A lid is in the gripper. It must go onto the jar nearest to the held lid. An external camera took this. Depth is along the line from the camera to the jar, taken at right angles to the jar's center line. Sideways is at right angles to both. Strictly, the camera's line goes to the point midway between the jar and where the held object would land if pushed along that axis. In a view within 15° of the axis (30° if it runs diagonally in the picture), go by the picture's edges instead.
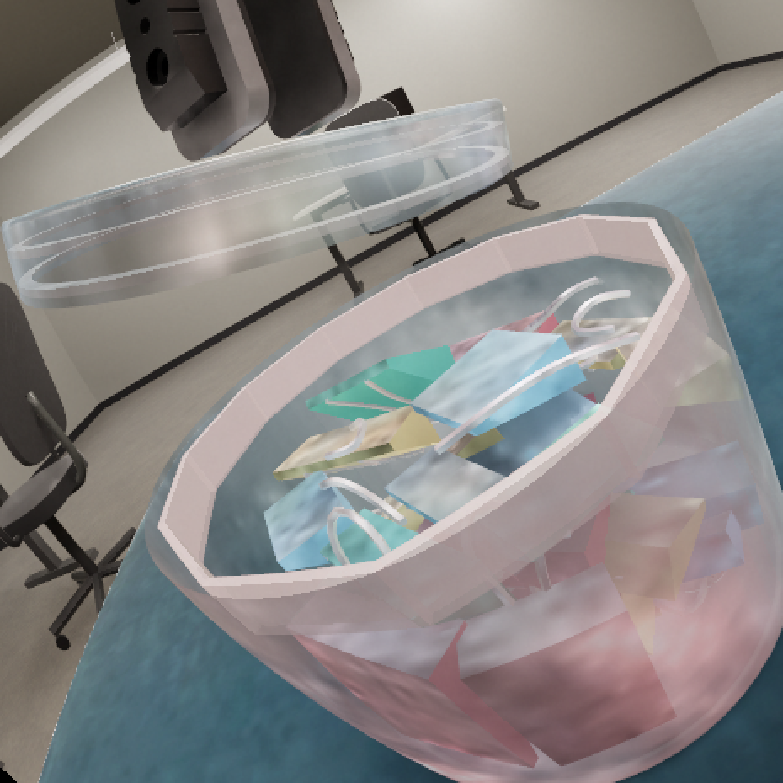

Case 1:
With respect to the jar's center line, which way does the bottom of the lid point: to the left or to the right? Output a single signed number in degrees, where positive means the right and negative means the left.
-14

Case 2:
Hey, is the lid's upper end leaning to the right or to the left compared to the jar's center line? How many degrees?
right, 14 degrees
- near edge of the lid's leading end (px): [259, 267]

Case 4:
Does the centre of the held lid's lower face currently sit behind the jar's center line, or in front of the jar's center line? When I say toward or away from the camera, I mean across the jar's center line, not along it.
behind

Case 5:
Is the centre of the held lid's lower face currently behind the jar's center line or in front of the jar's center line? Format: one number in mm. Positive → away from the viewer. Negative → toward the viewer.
29
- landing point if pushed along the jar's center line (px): [334, 339]
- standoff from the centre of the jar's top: 29 mm
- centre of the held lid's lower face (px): [262, 213]
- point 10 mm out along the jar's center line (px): [362, 301]
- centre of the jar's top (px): [394, 354]
